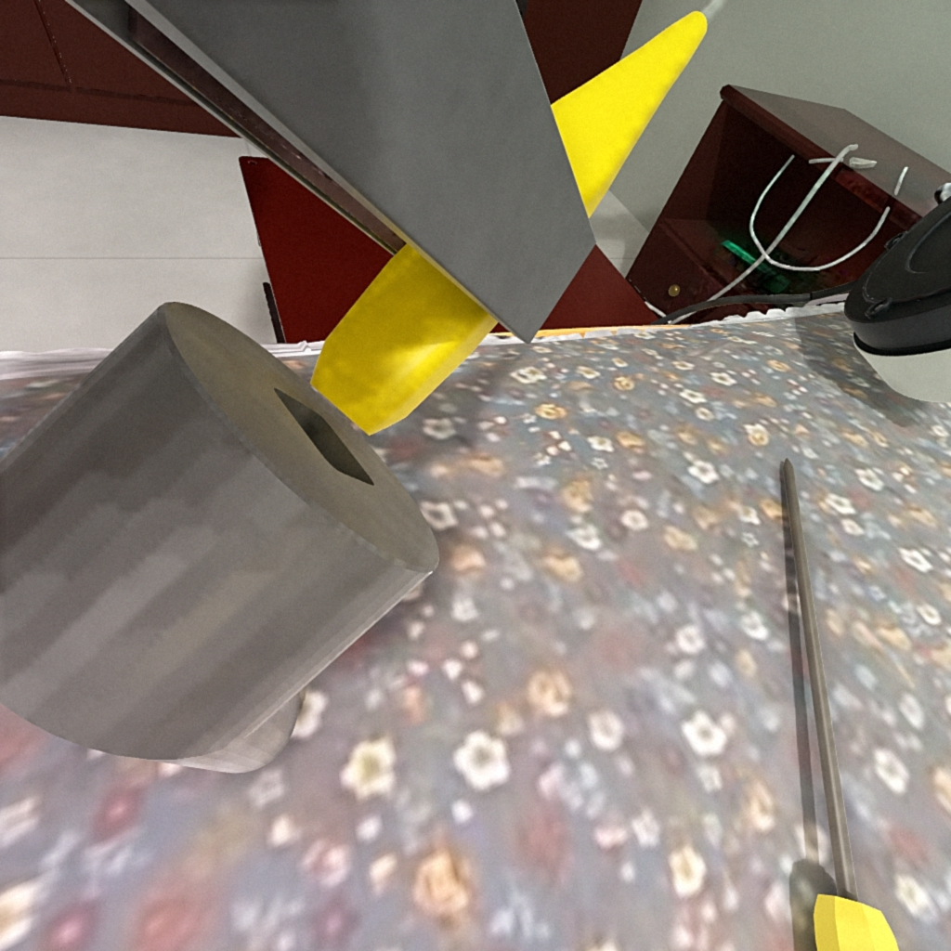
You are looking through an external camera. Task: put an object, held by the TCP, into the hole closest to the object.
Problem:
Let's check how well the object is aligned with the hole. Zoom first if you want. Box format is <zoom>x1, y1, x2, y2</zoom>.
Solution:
<zoom>230, 210, 530, 510</zoom>
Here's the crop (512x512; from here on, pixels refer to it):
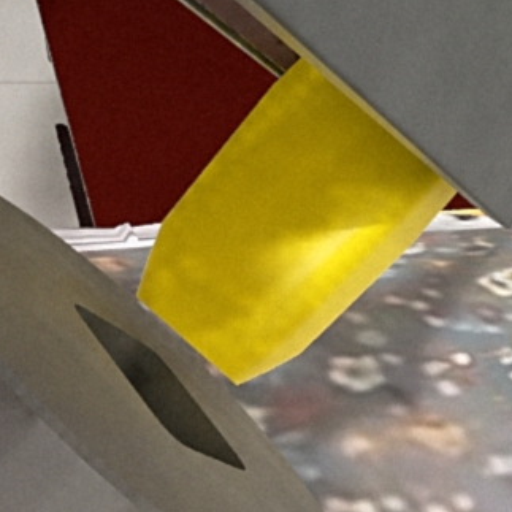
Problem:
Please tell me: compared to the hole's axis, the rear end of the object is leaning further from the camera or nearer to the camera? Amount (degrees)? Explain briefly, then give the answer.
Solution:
If it were straight, the object would be seen about 81° from end-on
It's seen about 90° from end-on
Its rear end leans 90 - 81 = 9° further from the camera, so its leading end points nearer to the camera
Final answer: 9° further
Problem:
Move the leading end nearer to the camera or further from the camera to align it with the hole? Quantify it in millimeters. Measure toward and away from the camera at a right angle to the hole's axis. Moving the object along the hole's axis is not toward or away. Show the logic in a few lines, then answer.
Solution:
Leading end at (187, 342), hole at (164, 390)
Gap along the axis ≈ 5.0 mm
Pushed straight in, it lands at (151, 375)
Its miss has a component of 1.9 px further from the camera
Scale that way ≈ 2.12 px/mm
Offset = 1.9 / 2.12 = 0.9 mm
Final answer: 0.9 mm nearer
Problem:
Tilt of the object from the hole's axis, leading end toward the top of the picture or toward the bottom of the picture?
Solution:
down
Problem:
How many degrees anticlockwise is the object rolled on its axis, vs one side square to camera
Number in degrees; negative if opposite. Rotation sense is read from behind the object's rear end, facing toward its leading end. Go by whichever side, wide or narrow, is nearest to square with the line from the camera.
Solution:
-19
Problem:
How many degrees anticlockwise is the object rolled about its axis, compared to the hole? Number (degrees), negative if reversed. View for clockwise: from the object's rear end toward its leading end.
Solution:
16
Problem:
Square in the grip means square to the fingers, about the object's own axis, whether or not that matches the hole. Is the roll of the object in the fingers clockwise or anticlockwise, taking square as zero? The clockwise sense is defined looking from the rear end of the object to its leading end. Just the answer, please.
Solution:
anticlockwise
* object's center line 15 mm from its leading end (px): (286, 235)
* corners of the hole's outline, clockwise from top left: (64, 295), (156, 351), (253, 475), (174, 442)
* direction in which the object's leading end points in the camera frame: [-0.66, 0.75, -0.09]
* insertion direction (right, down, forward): [-0.74, 0.67, 0.04]
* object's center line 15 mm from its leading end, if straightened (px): (296, 241)
